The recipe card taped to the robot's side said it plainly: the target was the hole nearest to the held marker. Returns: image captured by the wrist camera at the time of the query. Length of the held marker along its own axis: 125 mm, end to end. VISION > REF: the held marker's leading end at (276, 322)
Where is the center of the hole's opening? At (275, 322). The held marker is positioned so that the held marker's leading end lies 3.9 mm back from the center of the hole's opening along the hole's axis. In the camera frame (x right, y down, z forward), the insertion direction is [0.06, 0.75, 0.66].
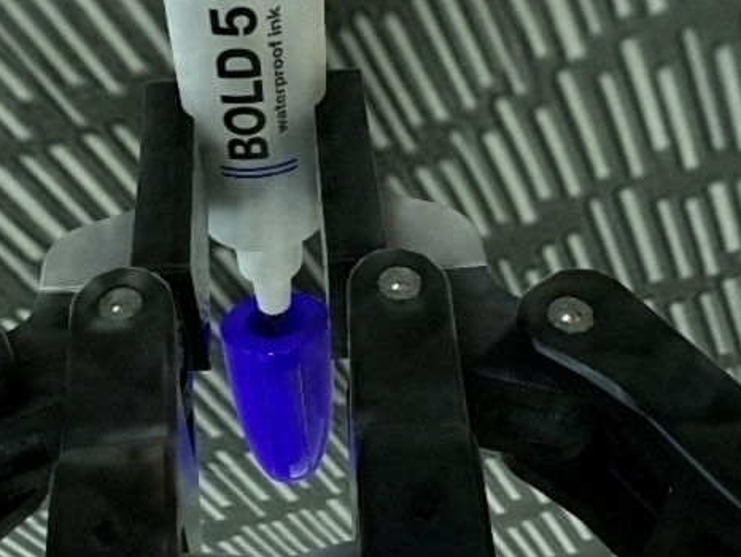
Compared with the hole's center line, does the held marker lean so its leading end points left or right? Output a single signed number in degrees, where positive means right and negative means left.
0
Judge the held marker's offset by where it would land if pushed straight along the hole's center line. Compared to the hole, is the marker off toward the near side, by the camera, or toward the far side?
Toward the near side, 3.7 mm.
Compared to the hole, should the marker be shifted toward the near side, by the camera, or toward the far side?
Toward the far side, 3.7 mm.
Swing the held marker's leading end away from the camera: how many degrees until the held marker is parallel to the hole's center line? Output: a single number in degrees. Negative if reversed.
-13
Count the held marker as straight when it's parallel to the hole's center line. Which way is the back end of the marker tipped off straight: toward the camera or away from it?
The back end is tipped toward the camera.
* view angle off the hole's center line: 41°
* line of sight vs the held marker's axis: 28°
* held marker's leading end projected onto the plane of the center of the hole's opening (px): (277, 335)
